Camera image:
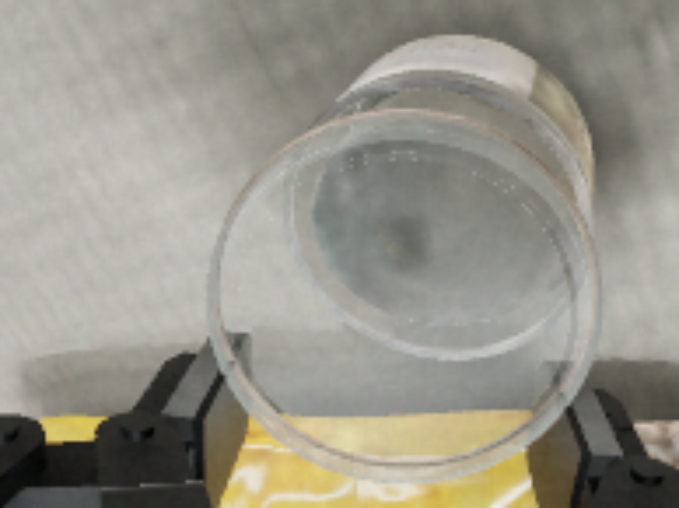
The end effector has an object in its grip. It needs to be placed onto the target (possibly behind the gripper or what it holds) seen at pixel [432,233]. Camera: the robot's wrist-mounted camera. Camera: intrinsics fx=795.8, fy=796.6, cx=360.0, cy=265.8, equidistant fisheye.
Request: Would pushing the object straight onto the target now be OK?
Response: Not yet. Swing the object's back end 8° to the left and 15° away from the viewer, pivoting on its leading end. Shift the object 0.8 mm toward the viewer. Then push it straight on.
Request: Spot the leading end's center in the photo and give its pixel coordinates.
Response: (404, 304)
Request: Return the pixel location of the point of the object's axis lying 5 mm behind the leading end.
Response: (404, 317)
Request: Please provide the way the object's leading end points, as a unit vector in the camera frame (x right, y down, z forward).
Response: [0.07, -0.36, 0.93]
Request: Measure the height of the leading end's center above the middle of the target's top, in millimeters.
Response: 21.8
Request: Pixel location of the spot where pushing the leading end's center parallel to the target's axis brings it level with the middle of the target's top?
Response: (431, 237)
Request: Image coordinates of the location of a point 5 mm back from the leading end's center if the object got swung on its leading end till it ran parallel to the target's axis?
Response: (397, 321)
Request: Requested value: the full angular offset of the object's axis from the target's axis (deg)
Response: 17
